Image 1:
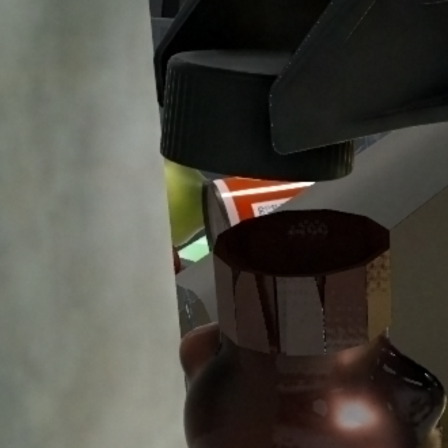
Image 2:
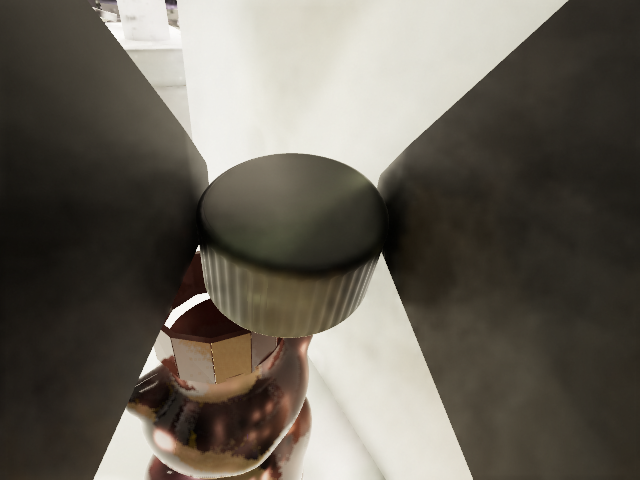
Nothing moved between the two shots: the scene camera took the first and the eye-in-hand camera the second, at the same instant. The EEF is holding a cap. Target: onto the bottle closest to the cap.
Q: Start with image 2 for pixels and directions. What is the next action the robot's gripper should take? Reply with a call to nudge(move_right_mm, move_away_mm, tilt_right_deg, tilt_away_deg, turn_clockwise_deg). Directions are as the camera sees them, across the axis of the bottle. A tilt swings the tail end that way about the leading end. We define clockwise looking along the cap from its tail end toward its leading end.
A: nudge(-17.7, 4.2, 1, 11, 0)
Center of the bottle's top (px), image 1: (302,241)
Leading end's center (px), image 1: (255,162)
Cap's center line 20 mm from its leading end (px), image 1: (264,62)
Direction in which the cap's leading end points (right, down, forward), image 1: [-0.09, 0.96, 0.26]
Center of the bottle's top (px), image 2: (215,288)
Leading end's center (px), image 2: (289,264)
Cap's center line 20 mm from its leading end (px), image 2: (294,200)
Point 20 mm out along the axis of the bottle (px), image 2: (209,222)
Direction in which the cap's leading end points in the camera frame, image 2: [-0.11, 0.67, 0.73]
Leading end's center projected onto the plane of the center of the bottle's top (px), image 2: (287,296)
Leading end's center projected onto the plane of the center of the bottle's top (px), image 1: (258,212)
